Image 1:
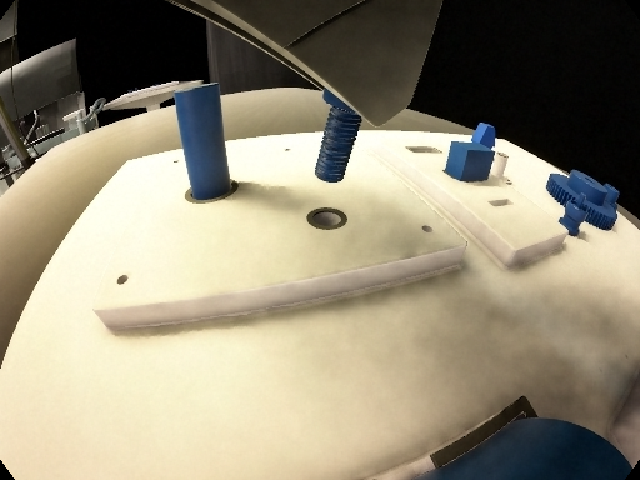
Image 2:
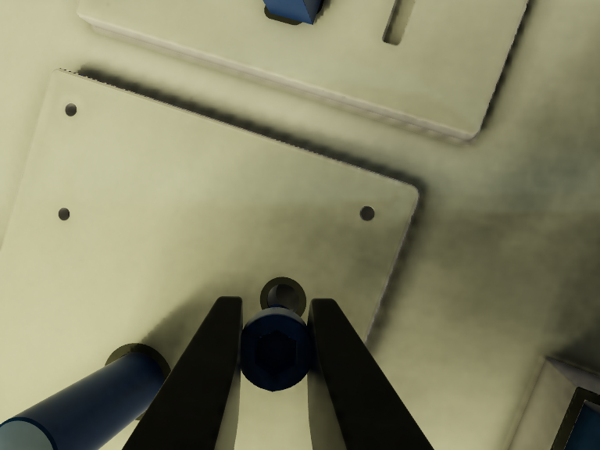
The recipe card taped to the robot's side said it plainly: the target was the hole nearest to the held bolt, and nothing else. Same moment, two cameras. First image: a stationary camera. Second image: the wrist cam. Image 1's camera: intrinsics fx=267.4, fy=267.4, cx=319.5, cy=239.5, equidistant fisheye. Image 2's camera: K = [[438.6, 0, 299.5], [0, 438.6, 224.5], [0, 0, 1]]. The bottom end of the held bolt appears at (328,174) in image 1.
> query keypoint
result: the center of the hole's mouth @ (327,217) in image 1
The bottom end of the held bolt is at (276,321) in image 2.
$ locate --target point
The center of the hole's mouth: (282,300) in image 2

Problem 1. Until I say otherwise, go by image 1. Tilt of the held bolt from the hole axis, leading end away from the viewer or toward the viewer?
Away

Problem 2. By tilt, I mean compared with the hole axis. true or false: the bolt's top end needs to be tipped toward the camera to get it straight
false

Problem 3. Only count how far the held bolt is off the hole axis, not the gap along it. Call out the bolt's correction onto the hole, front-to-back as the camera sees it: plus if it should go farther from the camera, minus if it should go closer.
+2.8 mm

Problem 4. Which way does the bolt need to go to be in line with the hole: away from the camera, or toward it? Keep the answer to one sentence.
It needs to go away from the camera.

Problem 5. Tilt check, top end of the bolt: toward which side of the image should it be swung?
Left

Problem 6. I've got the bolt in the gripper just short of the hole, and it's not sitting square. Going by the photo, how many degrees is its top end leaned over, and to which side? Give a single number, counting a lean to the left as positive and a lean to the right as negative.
-12°
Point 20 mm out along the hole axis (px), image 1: (329,156)
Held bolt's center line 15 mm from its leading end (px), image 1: (343,124)
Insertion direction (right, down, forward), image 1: [-0.02, 0.79, 0.61]
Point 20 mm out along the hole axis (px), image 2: (262,318)
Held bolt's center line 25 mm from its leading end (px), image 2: (275,347)
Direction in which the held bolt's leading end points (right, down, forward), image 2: [-0.05, 0.04, 1.00]
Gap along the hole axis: 15.8 mm
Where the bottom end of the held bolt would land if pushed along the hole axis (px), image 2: (291,307)
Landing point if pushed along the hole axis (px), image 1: (327,222)

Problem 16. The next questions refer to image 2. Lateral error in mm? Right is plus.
2.3 mm

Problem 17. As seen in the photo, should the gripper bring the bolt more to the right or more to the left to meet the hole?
It should bring it more to the left.

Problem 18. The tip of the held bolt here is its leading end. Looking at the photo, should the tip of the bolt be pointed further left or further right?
It should be pointed further right.

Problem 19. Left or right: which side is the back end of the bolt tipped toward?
Right

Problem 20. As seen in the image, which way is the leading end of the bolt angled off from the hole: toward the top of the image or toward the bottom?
bottom

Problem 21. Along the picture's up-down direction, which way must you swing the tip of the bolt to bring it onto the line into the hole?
Upward
